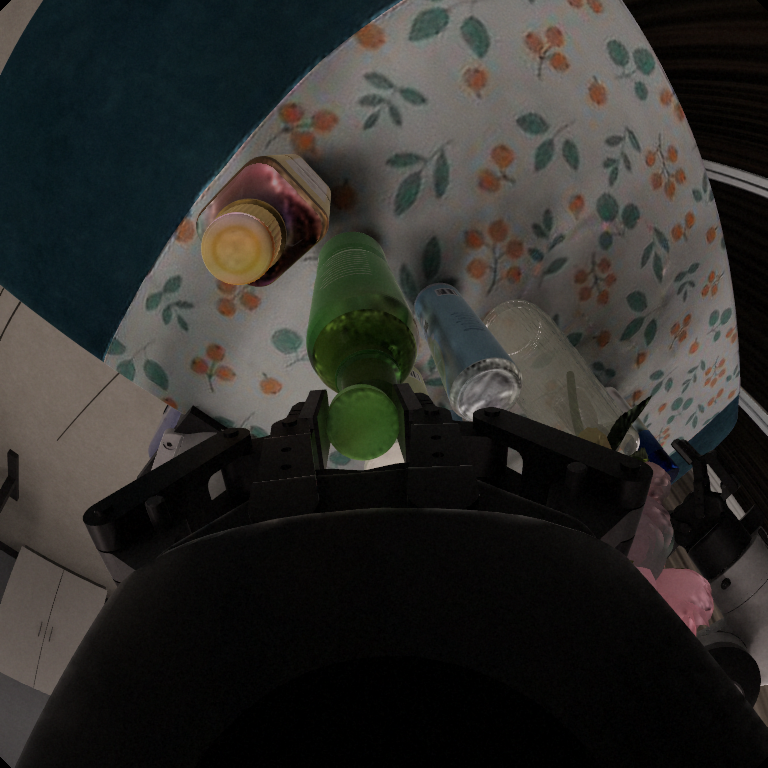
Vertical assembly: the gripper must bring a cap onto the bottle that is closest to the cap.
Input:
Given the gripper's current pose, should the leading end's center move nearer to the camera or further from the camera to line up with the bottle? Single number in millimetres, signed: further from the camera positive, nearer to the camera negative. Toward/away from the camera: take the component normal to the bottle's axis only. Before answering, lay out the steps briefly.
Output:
Leading end at (361, 418), bottle at (372, 403)
Gap along the axis ≈ 8.2 mm
Pushed straight on, it lands at (360, 405)
Its miss has a component of 1.4 px further from the camera
Scale that way ≈ 1.73 px/mm
Offset = 1.4 / 1.73 = 0.8 mm
Answer: -0.8
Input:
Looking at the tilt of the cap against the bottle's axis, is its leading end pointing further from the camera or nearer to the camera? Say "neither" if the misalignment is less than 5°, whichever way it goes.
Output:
further
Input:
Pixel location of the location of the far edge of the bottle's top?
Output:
(374, 424)
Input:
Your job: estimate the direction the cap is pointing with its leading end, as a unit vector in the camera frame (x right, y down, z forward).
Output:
[-0.09, -0.06, 0.99]
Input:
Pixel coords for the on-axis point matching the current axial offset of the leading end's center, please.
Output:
(373, 415)
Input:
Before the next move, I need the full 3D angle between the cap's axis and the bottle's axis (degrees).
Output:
33
